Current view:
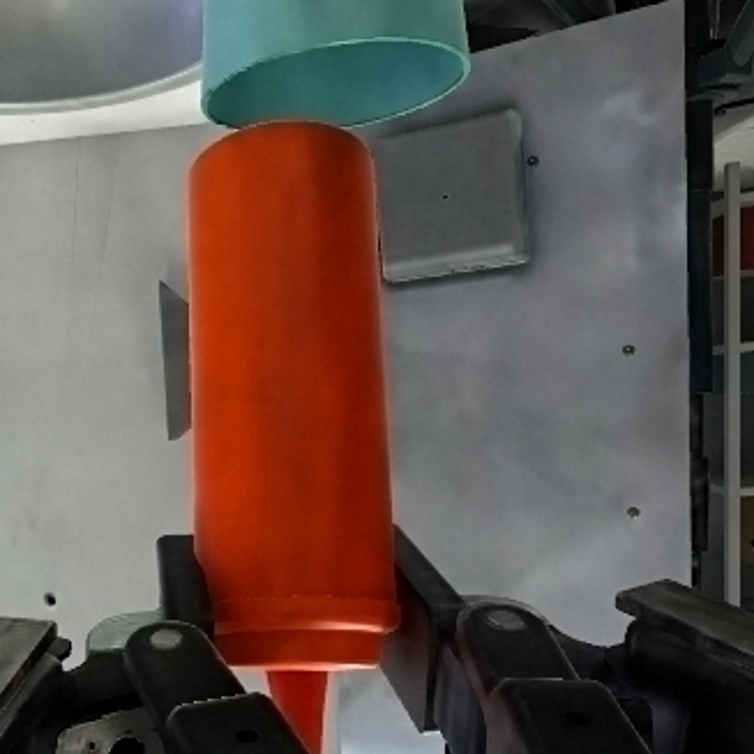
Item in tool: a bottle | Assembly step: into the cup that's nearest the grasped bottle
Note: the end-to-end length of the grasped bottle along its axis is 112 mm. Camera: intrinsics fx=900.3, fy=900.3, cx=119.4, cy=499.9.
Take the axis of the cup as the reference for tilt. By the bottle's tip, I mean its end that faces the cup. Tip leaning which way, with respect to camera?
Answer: Away from the camera.
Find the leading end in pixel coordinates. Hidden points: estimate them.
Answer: (278, 173)
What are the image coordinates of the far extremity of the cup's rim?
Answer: (329, 129)
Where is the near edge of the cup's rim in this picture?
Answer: (333, 45)
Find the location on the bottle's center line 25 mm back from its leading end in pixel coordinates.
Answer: (282, 295)
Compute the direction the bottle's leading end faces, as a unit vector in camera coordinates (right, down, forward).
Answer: [0.00, -0.98, 0.21]
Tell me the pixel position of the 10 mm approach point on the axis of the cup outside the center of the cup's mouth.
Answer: (333, 148)
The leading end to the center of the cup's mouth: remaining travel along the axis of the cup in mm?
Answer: 13.3 mm
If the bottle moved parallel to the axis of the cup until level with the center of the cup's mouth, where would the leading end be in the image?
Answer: (274, 101)
